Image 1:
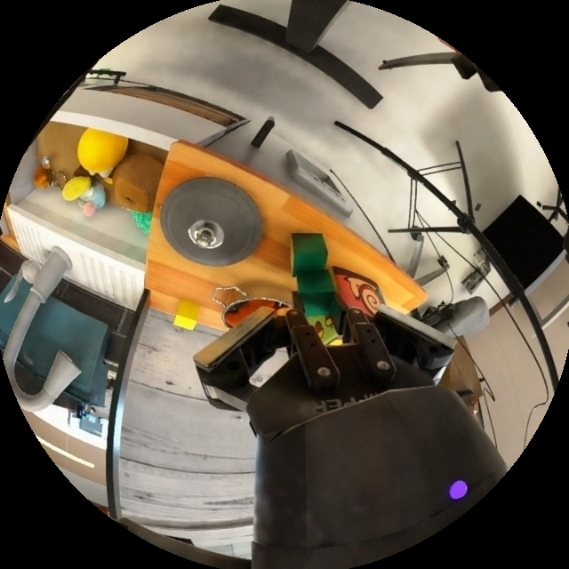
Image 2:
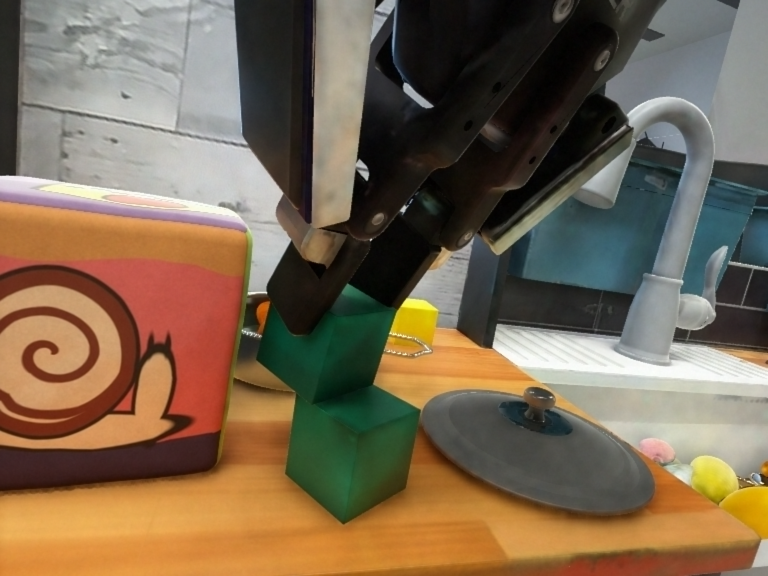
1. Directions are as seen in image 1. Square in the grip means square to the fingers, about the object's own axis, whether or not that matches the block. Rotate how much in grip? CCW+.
-5°
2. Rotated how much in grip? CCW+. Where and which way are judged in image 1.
+5°
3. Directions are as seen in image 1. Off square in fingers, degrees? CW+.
-5°
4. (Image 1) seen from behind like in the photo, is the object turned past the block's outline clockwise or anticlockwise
anticlockwise
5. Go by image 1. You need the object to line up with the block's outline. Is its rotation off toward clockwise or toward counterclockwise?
It's off toward counterclockwise.
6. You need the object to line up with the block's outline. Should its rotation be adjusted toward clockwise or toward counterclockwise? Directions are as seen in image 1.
It should be adjusted toward clockwise.
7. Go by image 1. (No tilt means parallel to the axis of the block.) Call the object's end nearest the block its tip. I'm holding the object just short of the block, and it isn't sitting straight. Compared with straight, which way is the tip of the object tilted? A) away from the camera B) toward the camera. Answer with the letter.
A
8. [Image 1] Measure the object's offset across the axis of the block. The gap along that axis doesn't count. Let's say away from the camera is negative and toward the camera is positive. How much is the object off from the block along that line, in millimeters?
-19 mm
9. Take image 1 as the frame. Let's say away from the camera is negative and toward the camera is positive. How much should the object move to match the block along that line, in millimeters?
+19 mm
